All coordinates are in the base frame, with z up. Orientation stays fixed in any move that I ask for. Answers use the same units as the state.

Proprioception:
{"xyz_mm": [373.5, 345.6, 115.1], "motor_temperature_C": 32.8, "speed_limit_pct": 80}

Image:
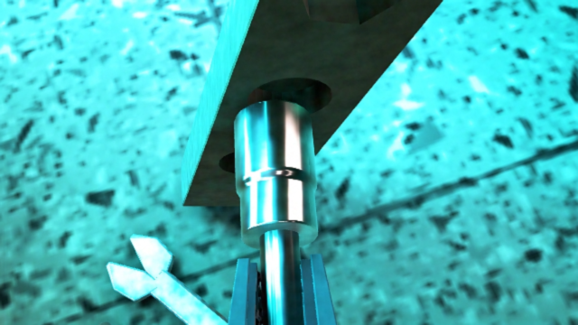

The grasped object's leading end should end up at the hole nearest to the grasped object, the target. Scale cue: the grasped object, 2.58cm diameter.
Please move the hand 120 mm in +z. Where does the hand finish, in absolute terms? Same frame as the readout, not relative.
[373.5, 345.6, 235.1]
